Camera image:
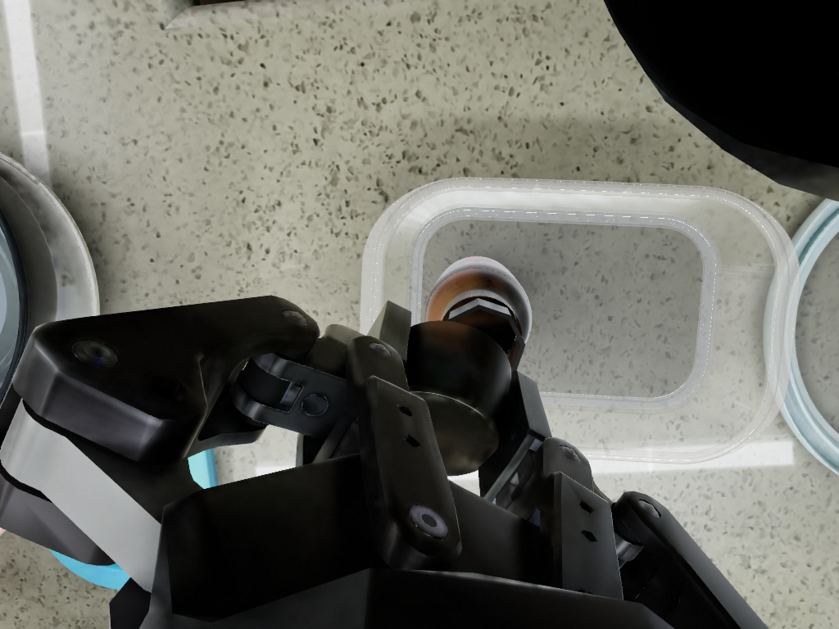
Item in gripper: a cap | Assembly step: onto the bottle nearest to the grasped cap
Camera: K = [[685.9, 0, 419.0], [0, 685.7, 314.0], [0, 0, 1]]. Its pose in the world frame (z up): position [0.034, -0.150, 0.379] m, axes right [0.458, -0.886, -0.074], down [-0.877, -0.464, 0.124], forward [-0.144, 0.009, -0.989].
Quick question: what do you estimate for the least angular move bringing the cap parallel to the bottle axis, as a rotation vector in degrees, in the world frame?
[-6, 34, 0]
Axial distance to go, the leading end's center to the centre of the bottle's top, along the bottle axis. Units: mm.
Can't tell exactly from nearly end-on: probably 26 to 49 mm. A side view would help.
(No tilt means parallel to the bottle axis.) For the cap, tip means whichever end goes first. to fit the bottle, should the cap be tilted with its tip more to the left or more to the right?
left
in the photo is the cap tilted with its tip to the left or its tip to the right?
right
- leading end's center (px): (449, 366)
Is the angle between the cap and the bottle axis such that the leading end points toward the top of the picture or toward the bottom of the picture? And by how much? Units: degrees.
up, 33°
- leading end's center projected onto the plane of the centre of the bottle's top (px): (453, 343)
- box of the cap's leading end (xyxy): [390, 319, 511, 408]
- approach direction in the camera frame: [0.07, -0.12, 0.99]
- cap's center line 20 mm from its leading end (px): (434, 421)
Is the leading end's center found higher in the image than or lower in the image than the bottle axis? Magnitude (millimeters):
higher, 1.3 mm
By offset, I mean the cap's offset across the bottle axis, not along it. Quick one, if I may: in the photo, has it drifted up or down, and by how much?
Up, 1.3 mm
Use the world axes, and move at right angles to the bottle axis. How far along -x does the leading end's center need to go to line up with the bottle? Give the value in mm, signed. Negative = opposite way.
-3.0
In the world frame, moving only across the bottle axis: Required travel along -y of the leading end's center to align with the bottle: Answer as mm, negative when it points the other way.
8.7
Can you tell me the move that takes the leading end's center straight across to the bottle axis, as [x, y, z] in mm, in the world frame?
[3.0, -8.7, 0.0]
